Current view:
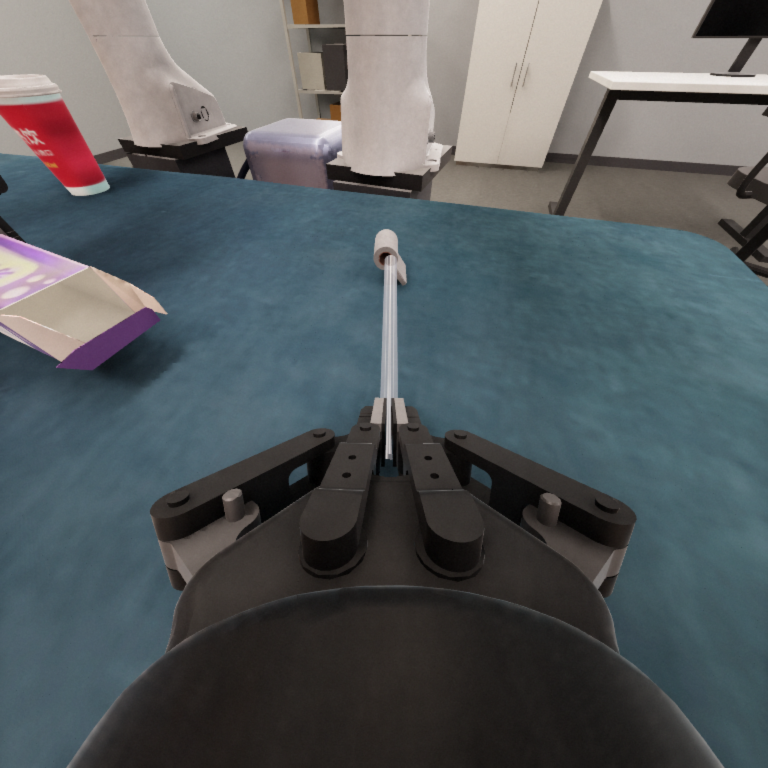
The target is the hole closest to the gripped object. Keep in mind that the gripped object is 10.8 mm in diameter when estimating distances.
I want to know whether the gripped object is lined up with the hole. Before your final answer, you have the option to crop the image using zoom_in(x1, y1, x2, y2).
zoom_in(340, 240, 440, 340)
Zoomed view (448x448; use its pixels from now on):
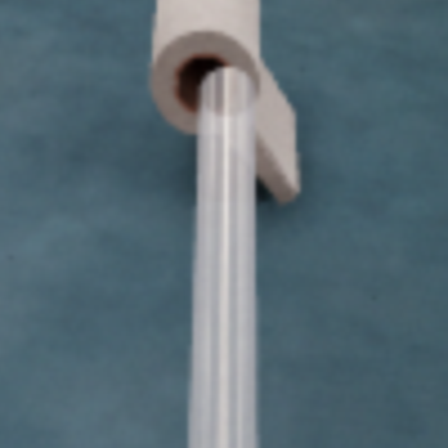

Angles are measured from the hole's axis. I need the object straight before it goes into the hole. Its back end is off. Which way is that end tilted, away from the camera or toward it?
Away from the camera.

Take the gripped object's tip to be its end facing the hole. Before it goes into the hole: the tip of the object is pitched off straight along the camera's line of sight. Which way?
Toward the lens
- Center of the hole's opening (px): [204, 84]
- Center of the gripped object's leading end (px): [227, 92]
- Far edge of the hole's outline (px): [204, 112]
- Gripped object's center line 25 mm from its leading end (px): [226, 170]
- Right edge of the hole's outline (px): [233, 85]
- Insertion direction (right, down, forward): [0.02, -0.78, 0.62]
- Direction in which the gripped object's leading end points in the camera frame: [0.02, -0.84, 0.55]
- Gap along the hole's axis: 2 mm
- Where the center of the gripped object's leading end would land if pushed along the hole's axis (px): [227, 86]
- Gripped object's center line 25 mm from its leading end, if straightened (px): [226, 159]
